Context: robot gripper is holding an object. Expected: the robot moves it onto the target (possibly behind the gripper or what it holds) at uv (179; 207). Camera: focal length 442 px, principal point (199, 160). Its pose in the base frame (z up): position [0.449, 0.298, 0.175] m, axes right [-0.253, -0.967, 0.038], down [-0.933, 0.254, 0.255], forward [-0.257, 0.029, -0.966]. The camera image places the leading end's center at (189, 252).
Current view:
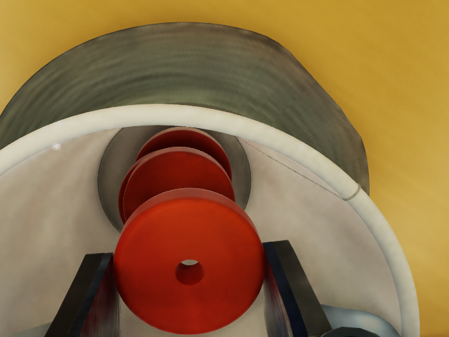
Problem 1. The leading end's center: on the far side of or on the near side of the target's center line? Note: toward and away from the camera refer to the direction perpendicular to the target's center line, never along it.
Far side
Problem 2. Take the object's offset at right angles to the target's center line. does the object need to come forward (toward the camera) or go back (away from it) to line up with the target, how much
forward, 1 mm
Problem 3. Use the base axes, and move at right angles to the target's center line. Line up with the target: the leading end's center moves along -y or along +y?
+y
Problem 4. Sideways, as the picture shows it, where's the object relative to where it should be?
Too far right
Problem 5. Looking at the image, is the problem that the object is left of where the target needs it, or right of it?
It's right of it.
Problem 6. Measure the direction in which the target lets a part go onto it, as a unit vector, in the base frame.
[0.00, 0.00, -1.00]
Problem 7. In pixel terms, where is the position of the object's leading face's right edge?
(259, 251)
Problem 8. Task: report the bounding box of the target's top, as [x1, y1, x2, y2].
[123, 153, 235, 258]
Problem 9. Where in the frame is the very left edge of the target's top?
(122, 208)
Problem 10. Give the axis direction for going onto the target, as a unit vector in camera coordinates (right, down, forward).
[-0.04, -0.26, 0.97]
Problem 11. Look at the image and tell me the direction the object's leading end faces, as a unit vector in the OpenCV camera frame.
[-0.03, -0.28, 0.96]
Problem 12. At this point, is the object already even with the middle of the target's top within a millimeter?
No
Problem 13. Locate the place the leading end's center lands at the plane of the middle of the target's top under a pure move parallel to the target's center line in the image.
(187, 210)
